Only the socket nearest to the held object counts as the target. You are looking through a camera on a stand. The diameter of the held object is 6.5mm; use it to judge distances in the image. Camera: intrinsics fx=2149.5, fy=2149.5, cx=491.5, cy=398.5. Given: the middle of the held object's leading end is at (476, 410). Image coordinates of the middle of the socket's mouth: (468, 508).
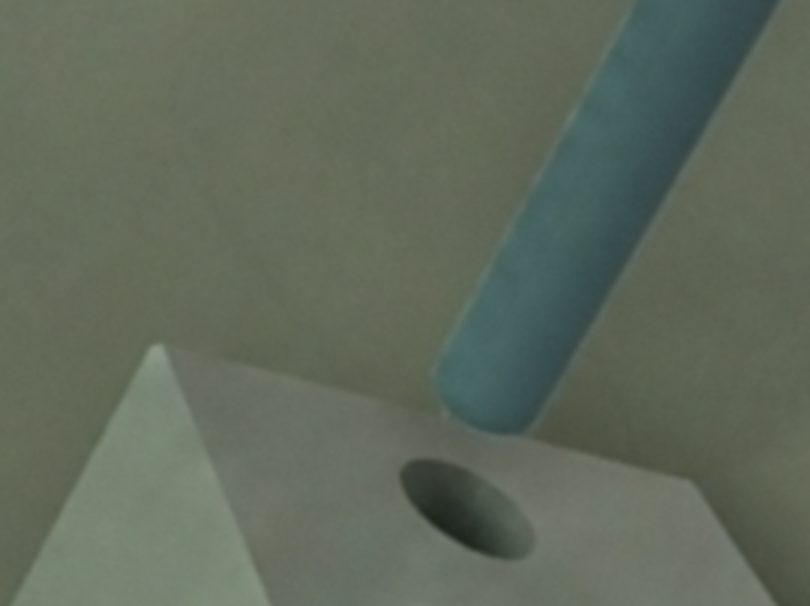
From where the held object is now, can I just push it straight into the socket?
Not yet. Tilt the held object's tail end 2 deg right and 4 deg farther from the camera, pivoting on its leading end. Move the held object 2.6 mm right and 1.3 mm farther from the camera. Then guide it straight in.
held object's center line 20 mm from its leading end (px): (645, 112)
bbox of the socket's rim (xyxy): [399, 458, 536, 560]
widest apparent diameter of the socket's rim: 157 px
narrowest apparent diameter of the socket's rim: 69 px
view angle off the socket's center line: 64 deg
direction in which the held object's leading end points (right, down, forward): [-0.44, 0.78, 0.45]
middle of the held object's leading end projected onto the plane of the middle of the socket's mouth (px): (425, 493)
